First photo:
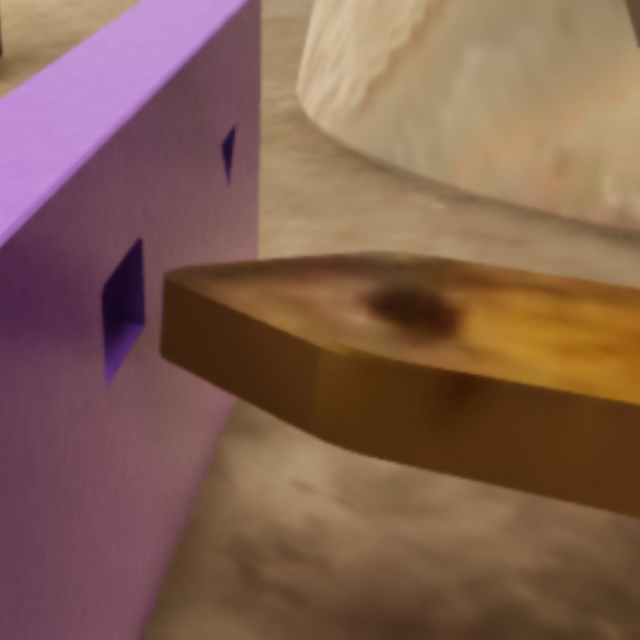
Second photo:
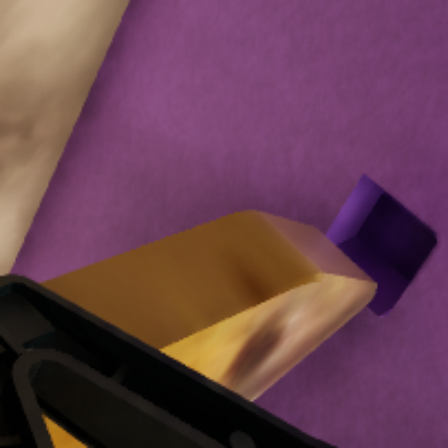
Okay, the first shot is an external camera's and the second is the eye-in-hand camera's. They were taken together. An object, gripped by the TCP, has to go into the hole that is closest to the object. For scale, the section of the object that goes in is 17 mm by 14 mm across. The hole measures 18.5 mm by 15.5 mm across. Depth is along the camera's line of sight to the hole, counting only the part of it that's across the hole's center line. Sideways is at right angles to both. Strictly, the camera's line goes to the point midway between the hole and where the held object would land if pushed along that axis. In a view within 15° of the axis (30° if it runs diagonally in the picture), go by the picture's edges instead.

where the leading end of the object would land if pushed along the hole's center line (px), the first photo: (130, 306)

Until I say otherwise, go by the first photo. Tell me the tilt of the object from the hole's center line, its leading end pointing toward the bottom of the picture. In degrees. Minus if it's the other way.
-1
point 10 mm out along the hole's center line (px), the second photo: (341, 264)
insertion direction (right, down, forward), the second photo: [0.67, -0.12, 0.74]
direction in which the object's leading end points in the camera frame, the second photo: [0.73, -0.13, 0.67]
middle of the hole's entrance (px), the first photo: (124, 308)
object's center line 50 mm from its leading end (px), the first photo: (591, 387)
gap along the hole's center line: 4.5 mm

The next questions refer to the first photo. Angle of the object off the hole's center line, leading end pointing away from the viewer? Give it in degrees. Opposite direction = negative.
-5

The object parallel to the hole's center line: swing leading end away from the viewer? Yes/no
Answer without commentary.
yes
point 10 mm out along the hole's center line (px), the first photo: (196, 319)
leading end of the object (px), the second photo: (347, 261)
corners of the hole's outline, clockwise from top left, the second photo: (363, 172), (441, 237), (384, 321), (312, 256)

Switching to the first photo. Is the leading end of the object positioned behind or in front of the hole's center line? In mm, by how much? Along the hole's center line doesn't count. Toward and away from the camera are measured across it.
behind, 2.6 mm
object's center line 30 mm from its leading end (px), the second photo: (220, 320)
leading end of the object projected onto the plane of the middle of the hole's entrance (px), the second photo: (362, 254)
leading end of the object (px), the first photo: (161, 311)
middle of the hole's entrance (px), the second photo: (373, 247)
